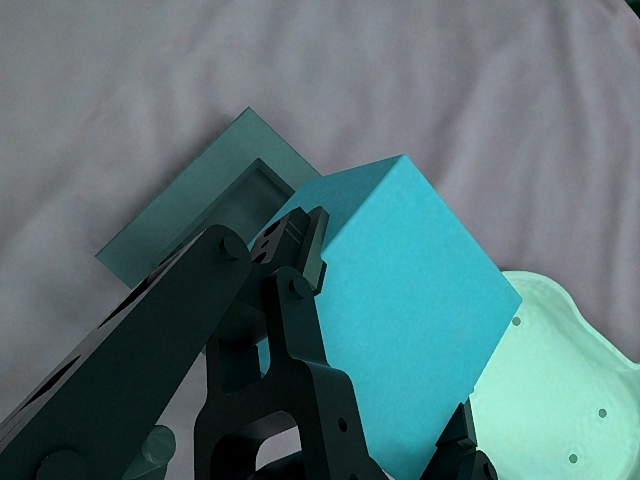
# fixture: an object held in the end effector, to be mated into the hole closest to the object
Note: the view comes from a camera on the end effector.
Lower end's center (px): (308, 296)
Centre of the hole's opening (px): (260, 259)
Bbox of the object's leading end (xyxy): [187, 178, 403, 412]
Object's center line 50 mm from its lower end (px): (373, 314)
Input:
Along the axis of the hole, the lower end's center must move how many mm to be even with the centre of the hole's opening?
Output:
Can't tell exactly when looking along the axis: probably 20 to 43 mm. A side view would help.
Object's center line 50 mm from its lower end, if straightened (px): (329, 303)
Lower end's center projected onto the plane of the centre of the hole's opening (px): (301, 294)
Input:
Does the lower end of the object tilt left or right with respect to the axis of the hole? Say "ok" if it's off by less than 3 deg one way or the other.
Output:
Left
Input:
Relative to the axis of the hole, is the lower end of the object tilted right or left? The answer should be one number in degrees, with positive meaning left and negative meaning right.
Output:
+17.6
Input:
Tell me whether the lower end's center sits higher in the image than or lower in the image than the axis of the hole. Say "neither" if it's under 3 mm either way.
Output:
Lower
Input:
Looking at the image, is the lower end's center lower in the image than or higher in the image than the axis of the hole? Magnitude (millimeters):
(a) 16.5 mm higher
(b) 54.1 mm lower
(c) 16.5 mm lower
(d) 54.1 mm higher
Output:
c
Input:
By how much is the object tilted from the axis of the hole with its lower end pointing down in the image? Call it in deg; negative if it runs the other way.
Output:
-4.4
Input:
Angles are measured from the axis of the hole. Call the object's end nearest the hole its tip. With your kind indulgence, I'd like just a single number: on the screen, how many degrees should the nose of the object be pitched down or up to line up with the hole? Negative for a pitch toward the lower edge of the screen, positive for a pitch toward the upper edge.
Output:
-4.4°
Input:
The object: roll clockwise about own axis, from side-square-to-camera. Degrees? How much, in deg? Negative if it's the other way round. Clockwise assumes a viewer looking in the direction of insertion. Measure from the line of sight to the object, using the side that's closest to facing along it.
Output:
+25.7
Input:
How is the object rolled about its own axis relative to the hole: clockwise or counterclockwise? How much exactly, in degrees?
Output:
Counterclockwise, 1.5 deg
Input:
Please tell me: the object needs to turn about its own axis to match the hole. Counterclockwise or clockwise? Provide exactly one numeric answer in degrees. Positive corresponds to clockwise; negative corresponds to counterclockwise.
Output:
+1.5
